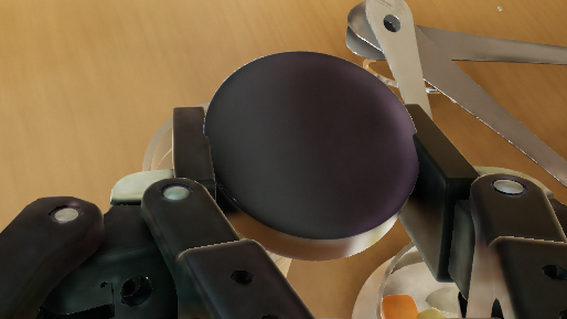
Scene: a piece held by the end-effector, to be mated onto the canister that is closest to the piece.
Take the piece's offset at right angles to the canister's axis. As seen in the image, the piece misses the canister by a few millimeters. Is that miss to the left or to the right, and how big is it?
To the right, 16.9 mm
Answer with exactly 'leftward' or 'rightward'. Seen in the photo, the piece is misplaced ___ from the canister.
rightward
